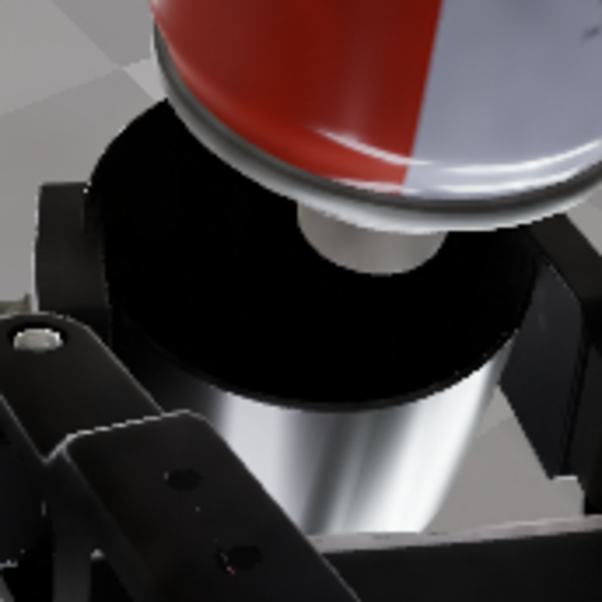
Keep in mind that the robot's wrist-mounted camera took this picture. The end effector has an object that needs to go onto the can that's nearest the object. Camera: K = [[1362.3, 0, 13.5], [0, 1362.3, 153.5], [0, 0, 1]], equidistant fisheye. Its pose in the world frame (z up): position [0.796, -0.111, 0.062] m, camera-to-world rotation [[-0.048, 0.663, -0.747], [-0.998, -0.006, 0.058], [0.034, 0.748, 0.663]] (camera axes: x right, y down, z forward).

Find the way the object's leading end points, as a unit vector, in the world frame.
[0.04, -0.01, -1.00]
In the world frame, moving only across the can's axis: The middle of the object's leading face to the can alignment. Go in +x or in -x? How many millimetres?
+x, 4 mm
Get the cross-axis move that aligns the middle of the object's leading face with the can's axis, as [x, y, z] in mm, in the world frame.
[3.6, -5.8, 0.0]
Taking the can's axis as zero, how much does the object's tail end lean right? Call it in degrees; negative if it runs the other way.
-1.0
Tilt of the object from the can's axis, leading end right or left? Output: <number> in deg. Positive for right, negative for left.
1.0
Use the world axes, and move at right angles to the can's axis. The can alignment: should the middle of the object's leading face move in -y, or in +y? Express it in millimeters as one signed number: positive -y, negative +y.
6
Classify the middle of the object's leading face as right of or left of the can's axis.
left
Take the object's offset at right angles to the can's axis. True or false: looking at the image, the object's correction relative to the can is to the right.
True
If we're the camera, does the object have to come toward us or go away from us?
toward us
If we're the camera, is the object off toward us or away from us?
away from us
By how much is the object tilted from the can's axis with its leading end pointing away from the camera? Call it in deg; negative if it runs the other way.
-1.8
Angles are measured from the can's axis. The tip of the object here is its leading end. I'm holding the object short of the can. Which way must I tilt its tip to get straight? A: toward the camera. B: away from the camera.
B
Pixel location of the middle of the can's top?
(371, 223)
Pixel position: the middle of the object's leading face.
(313, 220)
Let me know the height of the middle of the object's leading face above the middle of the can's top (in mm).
3 mm
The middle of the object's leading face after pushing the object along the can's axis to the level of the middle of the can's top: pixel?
(316, 201)
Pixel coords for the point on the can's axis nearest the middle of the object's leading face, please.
(367, 242)
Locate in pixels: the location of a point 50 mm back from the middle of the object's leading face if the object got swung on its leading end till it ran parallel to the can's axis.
(268, 475)
